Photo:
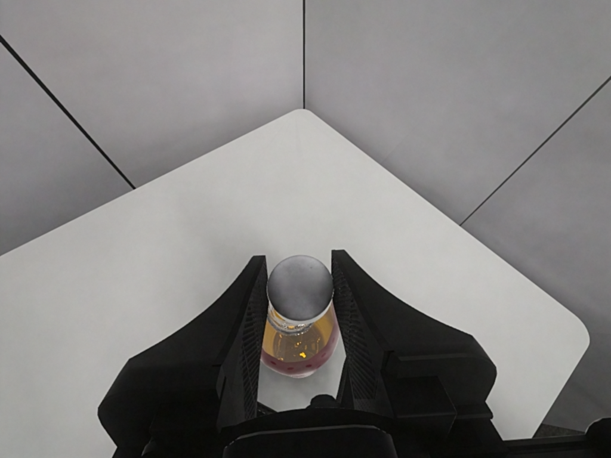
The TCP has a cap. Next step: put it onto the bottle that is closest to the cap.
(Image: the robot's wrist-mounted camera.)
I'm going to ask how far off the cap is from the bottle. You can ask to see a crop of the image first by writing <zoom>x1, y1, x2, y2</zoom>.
<zoom>230, 200, 360, 330</zoom>
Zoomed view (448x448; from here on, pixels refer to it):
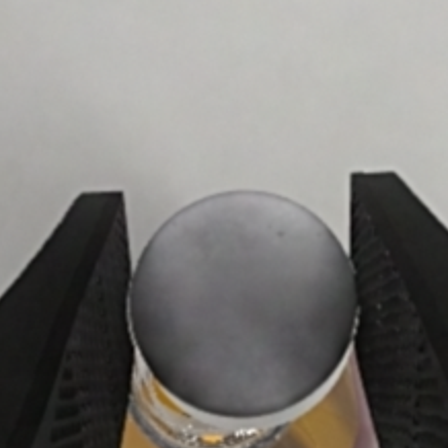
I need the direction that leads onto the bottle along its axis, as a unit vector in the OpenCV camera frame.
[0.00, 0.51, 0.86]
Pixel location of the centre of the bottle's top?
(210, 337)
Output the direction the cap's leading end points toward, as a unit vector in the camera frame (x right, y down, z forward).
[0.03, 0.47, 0.88]
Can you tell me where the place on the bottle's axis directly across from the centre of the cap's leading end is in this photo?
(208, 327)
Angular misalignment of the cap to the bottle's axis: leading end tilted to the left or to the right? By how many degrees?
2 degrees right
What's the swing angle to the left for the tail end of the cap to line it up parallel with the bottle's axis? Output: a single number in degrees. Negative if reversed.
-2
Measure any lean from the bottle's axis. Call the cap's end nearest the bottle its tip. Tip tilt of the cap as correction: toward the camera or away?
As correction, the tip should be tilted 2° toward the camera.
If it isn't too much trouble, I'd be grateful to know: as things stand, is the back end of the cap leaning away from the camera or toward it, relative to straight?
Toward
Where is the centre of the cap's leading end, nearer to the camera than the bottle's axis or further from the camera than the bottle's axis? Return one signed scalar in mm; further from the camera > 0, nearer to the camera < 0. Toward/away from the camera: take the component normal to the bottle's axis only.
0.6
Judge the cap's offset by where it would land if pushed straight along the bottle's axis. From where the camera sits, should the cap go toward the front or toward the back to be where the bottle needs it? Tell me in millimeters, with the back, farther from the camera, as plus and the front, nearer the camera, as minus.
-0.6 mm
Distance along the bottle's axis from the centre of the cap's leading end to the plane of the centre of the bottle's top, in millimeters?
5.2 mm
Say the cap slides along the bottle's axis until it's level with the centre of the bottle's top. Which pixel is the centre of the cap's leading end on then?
(247, 329)
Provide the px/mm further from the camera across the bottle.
6.8
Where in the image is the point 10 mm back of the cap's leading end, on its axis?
(243, 299)
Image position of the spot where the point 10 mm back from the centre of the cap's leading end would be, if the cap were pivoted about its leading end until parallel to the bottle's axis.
(245, 296)
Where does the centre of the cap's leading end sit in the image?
(246, 318)
